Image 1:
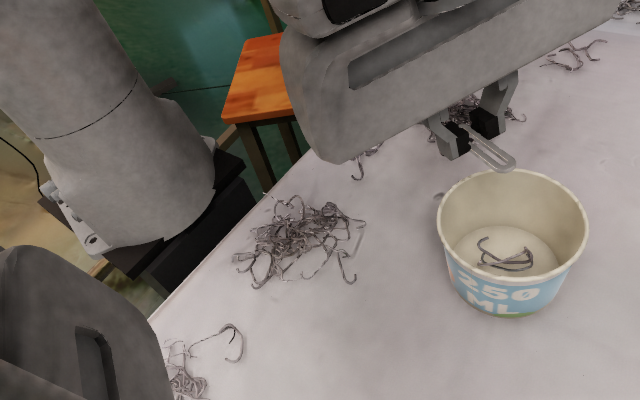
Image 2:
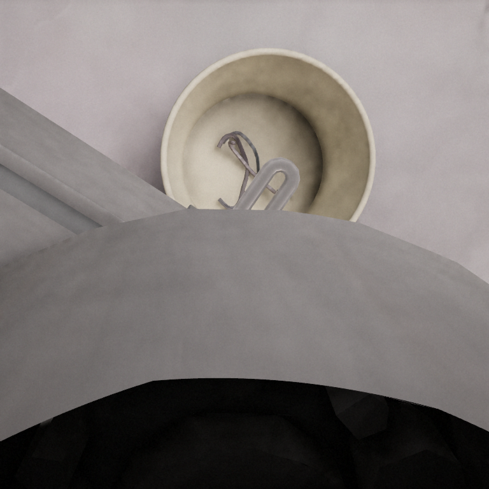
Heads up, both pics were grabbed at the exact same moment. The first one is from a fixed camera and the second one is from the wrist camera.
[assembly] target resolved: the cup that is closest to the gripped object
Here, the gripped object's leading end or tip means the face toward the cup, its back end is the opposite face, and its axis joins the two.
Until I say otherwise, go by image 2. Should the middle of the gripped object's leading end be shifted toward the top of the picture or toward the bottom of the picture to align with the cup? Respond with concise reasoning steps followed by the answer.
Leading end at (241, 230), cup at (270, 161)
Gap along the axis ≈ 41.8 mm
Pushed straight in, it lands at (233, 221)
Its miss has a component of 60.5 px toward the bottom of the picture
Scale that way ≈ 2.29 px/mm
Offset = 60.5 / 2.29 = 26.4 mm
Final answer: up
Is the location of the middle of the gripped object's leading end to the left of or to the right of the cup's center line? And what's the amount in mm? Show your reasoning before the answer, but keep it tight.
Leading end at (241, 230), cup at (270, 161)
Gap along the axis ≈ 41.8 mm
Pushed straight in, it lands at (233, 221)
Its miss has a component of 37.2 px left
Scale that way ≈ 2.26 px/mm
Offset = 37.2 / 2.26 = 16.5 mm
Final answer: left, 16.5 mm
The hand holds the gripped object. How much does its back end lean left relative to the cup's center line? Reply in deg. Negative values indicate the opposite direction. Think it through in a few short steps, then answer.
Leading end at (241, 230)
10 mm back along its center line: (243, 237)
If it were straight, that would be at (243, 233)
The difference has a component of 0.8 px left
At about 2.97 px/mm, that's 0.8 / 2.97 = 0.3 mm
Its back end leans asin(0.3 / 10) = 2° that way, so its leading end points right
Final answer: 2
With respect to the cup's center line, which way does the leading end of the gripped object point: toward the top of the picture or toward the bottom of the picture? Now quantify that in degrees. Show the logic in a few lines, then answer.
Leading end at (241, 230)
10 mm back along its center line: (243, 237)
If it were straight, that would be at (243, 233)
The difference has a component of 4.0 px toward the bottom of the picture
At about 2.96 px/mm, that's 4.0 / 2.96 = 1.4 mm
Its back end leans asin(1.4 / 10) = 8° that way, so its leading end points toward the top of the picture
Final answer: up, 8 deg
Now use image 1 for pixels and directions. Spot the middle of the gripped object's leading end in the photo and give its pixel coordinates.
(481, 149)
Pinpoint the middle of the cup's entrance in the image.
(509, 218)
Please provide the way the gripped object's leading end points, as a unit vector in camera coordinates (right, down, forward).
[0.33, 0.69, 0.65]
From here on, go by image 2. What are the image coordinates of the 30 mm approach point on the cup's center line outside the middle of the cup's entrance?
(282, 157)
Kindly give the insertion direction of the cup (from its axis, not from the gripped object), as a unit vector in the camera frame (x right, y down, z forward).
[-0.09, -0.13, 0.99]
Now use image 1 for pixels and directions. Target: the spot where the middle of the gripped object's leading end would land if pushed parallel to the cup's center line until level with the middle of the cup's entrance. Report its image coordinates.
(479, 190)
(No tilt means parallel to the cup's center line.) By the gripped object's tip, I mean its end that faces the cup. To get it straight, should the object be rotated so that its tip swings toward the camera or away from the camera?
Away from the camera
